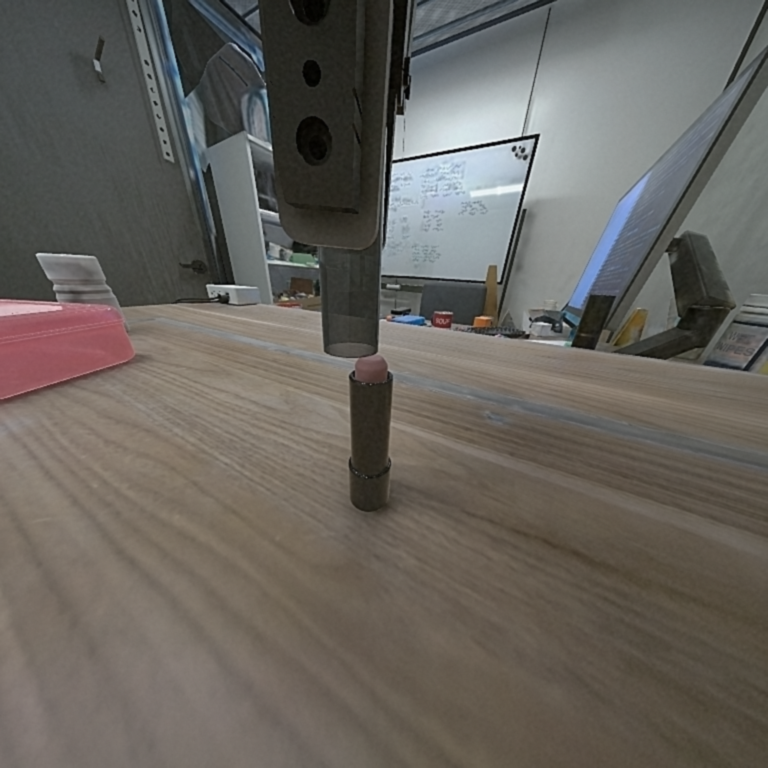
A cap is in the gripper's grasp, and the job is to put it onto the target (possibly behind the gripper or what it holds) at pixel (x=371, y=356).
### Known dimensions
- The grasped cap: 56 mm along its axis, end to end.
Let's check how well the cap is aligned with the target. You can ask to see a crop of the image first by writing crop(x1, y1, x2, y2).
crop(300, 240, 440, 380)
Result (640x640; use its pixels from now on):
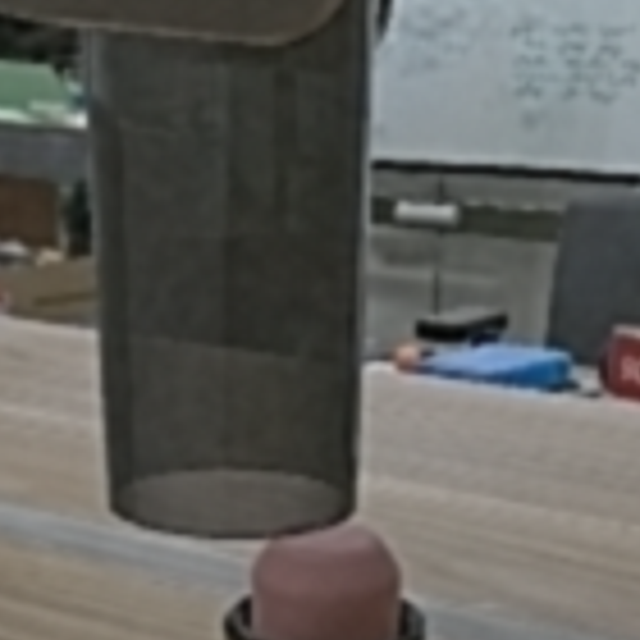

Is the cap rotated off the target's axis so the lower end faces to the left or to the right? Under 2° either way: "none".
none
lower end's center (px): (234, 500)
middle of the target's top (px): (327, 534)
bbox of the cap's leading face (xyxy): [107, 468, 357, 540]
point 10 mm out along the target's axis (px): (329, 401)
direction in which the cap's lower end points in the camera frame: [-0.05, 0.91, 0.42]
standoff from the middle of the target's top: 2.2 mm
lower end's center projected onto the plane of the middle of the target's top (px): (235, 528)
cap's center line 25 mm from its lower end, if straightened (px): (225, 129)
